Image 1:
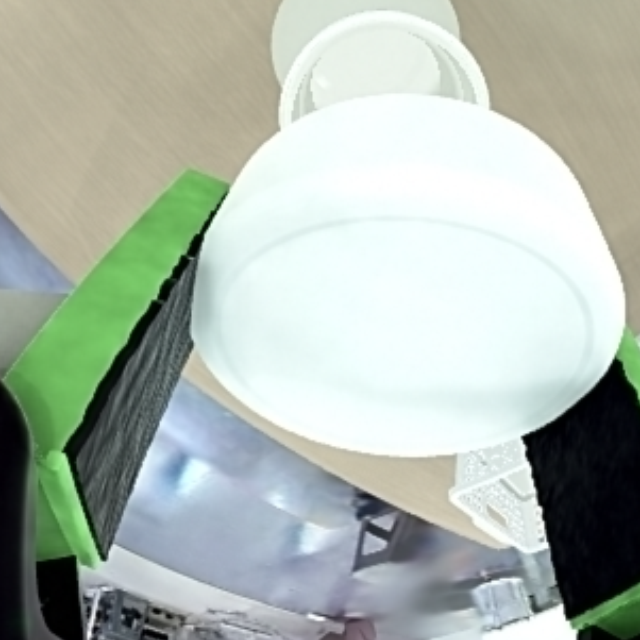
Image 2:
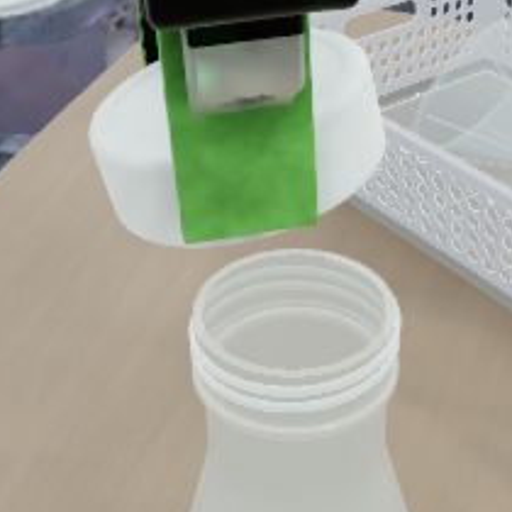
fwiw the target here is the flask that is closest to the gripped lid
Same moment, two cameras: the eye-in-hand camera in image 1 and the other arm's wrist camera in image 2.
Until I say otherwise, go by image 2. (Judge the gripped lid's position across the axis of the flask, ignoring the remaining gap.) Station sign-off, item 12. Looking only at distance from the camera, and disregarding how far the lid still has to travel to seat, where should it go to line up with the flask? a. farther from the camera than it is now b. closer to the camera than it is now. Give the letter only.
a
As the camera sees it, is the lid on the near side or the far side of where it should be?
the near side
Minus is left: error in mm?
-9 mm
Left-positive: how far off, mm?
9 mm
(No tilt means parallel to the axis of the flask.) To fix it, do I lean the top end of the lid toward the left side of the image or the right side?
Right side
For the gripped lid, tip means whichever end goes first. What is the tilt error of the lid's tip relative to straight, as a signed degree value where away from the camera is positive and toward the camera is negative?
-1.9°
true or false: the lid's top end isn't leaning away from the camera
false
